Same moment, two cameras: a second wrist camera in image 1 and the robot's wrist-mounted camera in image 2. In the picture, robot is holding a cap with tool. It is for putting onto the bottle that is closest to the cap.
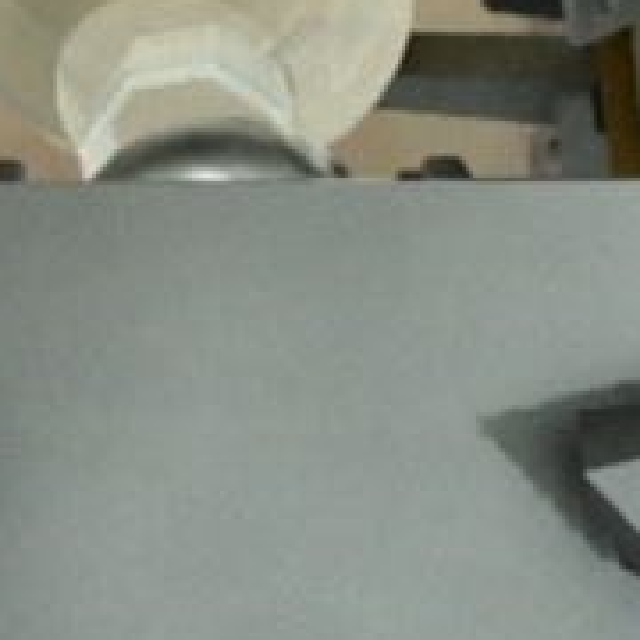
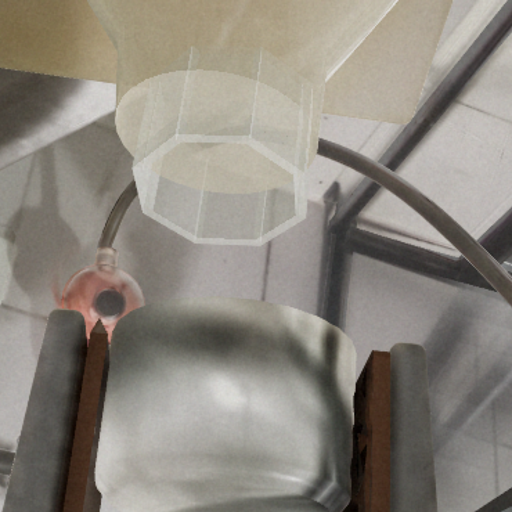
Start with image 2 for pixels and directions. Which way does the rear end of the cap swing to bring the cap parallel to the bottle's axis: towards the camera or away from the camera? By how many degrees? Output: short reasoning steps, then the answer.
If it were straight, the cap would be seen about 59° from end-on
It's seen about 68° from end-on
Its rear end leans 68 - 59 = 9° away from the camera, so its leading end points towards the camera
So: 9 degrees towards
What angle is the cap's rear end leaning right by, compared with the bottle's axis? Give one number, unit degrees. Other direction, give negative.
1
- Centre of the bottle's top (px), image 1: (190, 174)
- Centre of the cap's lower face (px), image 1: (225, 266)
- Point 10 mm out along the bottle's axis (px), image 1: (187, 209)
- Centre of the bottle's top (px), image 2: (221, 194)
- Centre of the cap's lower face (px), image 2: (233, 348)
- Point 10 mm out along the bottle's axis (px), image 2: (213, 253)
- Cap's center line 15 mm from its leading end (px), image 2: (222, 467)
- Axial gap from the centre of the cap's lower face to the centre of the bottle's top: 24.2 mm
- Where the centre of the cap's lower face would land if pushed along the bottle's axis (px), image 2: (250, 197)
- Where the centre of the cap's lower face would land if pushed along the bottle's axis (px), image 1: (228, 172)
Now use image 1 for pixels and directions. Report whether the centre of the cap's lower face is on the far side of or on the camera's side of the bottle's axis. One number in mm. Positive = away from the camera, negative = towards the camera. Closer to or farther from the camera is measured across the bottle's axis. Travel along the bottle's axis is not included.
-0.5
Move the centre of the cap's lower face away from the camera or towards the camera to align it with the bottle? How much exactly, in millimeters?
0.5 mm away
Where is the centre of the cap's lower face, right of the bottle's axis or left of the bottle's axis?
Right
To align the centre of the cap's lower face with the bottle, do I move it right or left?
Left
